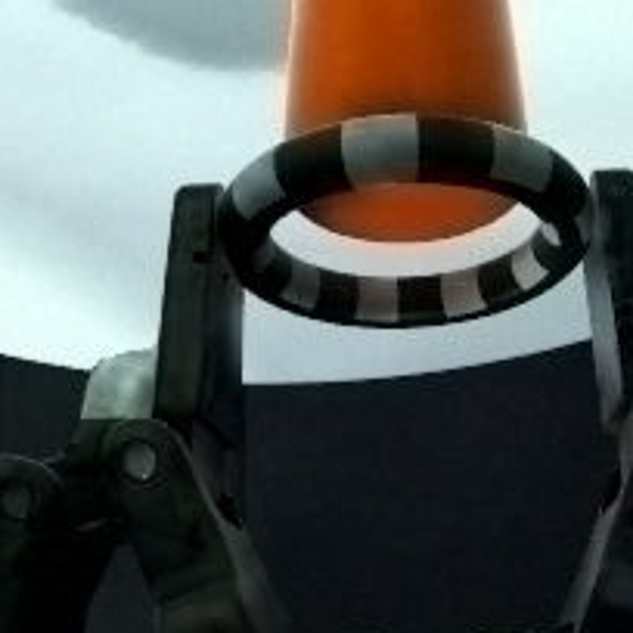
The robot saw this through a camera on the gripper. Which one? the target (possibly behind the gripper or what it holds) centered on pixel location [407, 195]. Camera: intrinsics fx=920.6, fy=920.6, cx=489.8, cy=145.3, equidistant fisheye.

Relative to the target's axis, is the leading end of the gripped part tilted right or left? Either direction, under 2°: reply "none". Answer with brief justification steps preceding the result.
Leading end at (404, 210)
10 mm back along its center line: (407, 267)
If it were straight, that would be at (406, 267)
The difference has a component of 0.4 px right
At about 6.44 px/mm, that's 0.4 / 6.44 = 0.1 mm
Its rear end leans asin(0.1 / 10) = 1° that way, so its leading end points left
Answer: none
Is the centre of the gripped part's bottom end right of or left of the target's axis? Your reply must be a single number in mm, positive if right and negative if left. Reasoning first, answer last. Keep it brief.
Leading end at (404, 210), target at (407, 195)
Gap along the axis ≈ 1.2 mm
Pushed straight on, it lands at (403, 204)
Its miss has a component of 4.2 px left
Scale that way ≈ 6.26 px/mm
Offset = 4.2 / 6.26 = 0.7 mm
Answer: -0.7
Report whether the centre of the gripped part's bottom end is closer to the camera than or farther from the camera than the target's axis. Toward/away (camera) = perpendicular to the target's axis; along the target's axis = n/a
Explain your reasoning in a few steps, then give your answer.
Leading end at (404, 210), target at (407, 195)
Gap along the axis ≈ 1.2 mm
Pushed straight on, it lands at (403, 204)
Its miss has a component of 9.0 px farther from the camera
Scale that way ≈ 3.08 px/mm
Offset = 9.0 / 3.08 = 2.9 mm
Answer: farther
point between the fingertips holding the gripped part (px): (403, 178)
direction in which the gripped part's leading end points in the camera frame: [-0.09, -0.84, 0.54]
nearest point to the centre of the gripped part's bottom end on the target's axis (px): (408, 201)
